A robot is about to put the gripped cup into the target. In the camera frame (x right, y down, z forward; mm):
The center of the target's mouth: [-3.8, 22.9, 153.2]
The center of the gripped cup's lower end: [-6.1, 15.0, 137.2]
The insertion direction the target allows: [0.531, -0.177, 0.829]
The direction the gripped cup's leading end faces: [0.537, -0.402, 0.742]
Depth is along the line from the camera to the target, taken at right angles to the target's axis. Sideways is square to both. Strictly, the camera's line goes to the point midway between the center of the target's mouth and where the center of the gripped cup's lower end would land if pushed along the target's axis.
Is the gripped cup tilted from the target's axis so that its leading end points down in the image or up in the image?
up
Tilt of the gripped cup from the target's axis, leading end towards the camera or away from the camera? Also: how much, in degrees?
towards, 8.7°
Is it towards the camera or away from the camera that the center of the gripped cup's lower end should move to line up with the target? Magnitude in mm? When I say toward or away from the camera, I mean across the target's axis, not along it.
away, 10.5 mm
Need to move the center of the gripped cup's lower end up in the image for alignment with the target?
no
